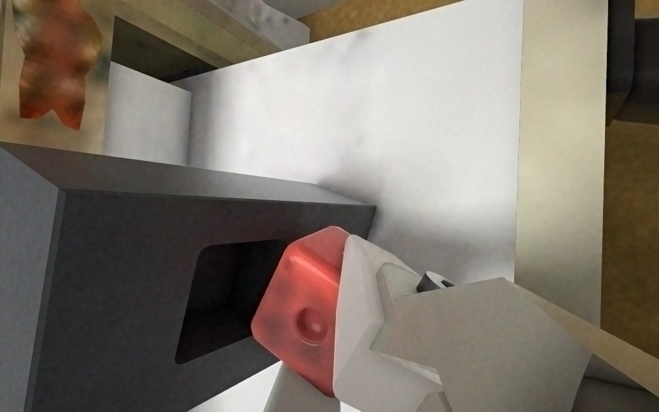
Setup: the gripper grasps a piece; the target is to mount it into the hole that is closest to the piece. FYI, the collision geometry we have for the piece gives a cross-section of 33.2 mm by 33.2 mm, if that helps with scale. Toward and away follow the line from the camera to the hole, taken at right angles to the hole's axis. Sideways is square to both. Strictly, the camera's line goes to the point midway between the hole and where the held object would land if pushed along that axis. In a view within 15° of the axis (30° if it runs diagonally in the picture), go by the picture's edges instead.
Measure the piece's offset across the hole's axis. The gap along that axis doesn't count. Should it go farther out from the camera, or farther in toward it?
Farther in toward the camera, 9.4 mm.
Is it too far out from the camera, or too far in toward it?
Too far out from the camera, 9.4 mm.
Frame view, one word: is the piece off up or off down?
up
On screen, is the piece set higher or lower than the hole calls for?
higher
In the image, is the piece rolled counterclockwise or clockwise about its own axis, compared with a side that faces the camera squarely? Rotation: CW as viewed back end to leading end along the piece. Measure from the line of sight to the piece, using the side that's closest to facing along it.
counterclockwise
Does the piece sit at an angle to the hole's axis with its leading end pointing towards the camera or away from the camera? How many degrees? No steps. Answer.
towards, 16°
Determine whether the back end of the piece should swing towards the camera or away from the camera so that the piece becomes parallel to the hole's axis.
towards
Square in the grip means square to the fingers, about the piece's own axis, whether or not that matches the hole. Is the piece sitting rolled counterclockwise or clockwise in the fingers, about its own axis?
counterclockwise
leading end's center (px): [292, 272]
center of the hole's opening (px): [237, 295]
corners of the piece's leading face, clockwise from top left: [285, 240], [332, 222], [296, 294], [243, 332]
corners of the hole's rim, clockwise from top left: [200, 246], [288, 238], [263, 330], [172, 368]
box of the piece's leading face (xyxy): [243, 222, 332, 332]
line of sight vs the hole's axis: 52°
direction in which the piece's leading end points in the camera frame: [-0.82, -0.50, 0.29]
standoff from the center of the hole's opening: 6.4 mm
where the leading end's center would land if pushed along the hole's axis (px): [277, 264]
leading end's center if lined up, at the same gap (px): [252, 305]
